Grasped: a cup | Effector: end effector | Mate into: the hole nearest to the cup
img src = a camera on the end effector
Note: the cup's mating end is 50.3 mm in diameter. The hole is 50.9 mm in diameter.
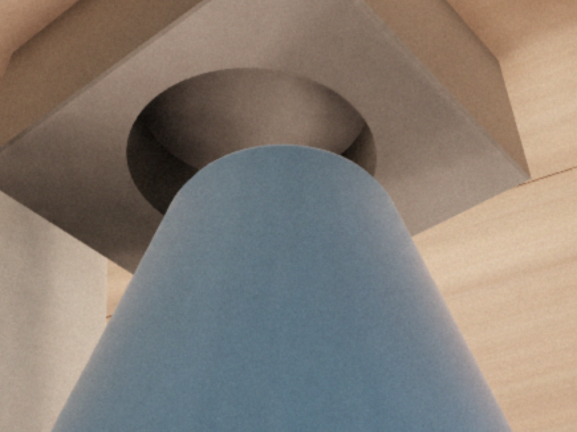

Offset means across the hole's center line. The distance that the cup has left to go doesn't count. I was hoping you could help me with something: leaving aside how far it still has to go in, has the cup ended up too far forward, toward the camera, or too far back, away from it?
forward
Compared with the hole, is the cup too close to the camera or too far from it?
Too close
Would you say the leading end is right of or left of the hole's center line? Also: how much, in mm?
6 mm right
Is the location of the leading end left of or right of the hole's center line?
Right
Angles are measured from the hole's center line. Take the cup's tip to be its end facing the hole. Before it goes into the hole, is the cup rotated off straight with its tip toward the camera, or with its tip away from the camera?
It's rotated with its tip away from the camera.
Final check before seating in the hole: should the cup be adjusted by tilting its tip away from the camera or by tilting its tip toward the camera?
It should be adjusted by tilting its tip 5° toward the camera.
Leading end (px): x=282, y=226
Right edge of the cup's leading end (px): x=394, y=228
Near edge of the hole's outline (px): x=252, y=67
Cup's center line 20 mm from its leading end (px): x=282, y=311
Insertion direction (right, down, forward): [0.00, -0.68, 0.73]
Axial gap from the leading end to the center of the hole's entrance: 19 mm
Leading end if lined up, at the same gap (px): x=248, y=237
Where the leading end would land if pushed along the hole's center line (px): x=283, y=152
